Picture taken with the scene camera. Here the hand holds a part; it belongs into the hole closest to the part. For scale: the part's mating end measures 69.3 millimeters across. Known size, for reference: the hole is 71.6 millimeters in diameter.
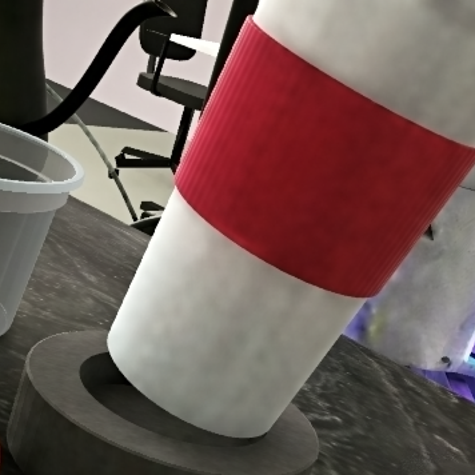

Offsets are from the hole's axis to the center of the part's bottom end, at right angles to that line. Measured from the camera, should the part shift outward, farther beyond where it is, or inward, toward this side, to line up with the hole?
Inward

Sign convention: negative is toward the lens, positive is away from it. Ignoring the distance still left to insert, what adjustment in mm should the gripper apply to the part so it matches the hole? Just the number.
-1.9

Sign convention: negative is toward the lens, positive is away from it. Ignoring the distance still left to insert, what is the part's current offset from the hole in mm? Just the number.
1.9

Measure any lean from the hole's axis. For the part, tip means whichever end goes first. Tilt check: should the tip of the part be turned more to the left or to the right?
right

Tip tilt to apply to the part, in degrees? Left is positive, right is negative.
-11°

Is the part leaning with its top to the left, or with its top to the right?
Top to the right

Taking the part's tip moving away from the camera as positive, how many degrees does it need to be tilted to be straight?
-3°

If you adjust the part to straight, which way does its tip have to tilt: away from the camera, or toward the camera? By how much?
Toward the camera, 3 degrees

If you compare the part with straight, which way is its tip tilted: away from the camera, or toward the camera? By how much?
Away from the camera, 3 degrees

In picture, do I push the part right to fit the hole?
No
